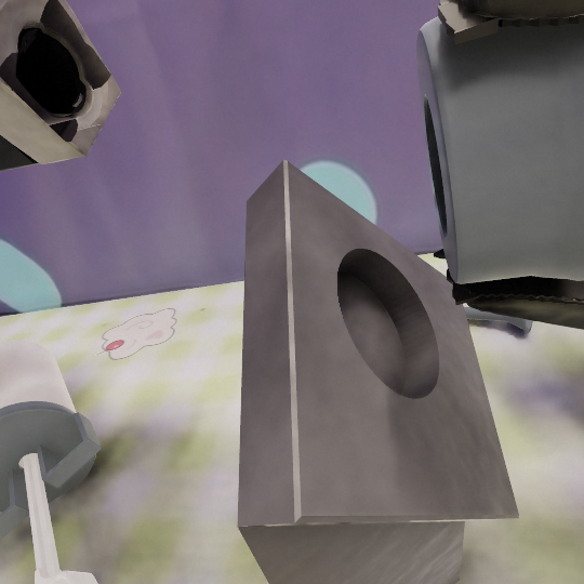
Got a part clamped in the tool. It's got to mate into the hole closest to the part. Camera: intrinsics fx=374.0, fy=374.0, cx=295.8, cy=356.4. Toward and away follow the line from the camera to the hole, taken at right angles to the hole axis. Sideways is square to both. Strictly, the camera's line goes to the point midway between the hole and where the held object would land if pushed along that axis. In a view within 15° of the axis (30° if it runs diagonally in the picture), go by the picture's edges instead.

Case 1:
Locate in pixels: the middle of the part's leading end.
[435, 171]

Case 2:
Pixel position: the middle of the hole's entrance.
[393, 320]

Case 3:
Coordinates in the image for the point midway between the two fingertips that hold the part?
[462, 176]

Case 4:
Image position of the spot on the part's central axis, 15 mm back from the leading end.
[567, 129]

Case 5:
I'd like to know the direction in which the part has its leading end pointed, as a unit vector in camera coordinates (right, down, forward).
[-0.92, 0.16, 0.35]

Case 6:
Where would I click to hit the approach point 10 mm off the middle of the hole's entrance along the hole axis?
[436, 299]

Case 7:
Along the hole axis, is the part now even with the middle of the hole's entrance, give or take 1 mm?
no

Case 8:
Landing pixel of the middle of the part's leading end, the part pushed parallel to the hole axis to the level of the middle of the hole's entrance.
[311, 264]

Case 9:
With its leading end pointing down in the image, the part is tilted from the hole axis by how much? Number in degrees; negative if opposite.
-19

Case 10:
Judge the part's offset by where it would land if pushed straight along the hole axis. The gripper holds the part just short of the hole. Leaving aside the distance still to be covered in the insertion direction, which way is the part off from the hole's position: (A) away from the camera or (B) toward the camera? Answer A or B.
B

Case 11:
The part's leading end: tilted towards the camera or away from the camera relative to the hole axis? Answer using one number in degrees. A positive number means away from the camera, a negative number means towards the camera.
-20

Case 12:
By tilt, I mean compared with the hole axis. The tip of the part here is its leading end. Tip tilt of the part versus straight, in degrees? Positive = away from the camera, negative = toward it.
-20°

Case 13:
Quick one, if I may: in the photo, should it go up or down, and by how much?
Down, 17.4 mm
